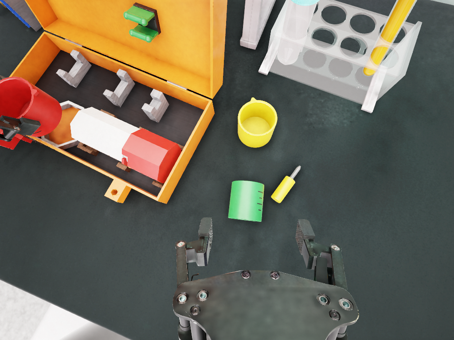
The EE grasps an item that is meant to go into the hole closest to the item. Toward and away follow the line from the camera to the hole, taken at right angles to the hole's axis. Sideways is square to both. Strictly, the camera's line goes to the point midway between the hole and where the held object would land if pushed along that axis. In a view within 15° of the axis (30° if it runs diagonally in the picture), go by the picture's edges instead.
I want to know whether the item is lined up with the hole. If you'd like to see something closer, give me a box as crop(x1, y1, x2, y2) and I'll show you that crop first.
crop(10, 50, 140, 180)
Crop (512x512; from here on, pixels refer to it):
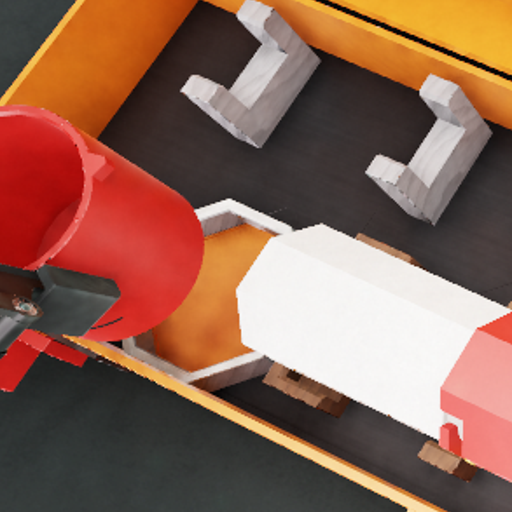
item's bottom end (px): (120, 259)
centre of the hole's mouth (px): (207, 288)
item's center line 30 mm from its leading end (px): (33, 215)
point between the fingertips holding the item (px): (43, 225)
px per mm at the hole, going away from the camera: 2.5
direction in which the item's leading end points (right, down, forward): [0.04, 0.20, 0.98]
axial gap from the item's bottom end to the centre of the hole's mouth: 30.9 mm
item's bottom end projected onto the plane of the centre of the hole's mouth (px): (192, 300)
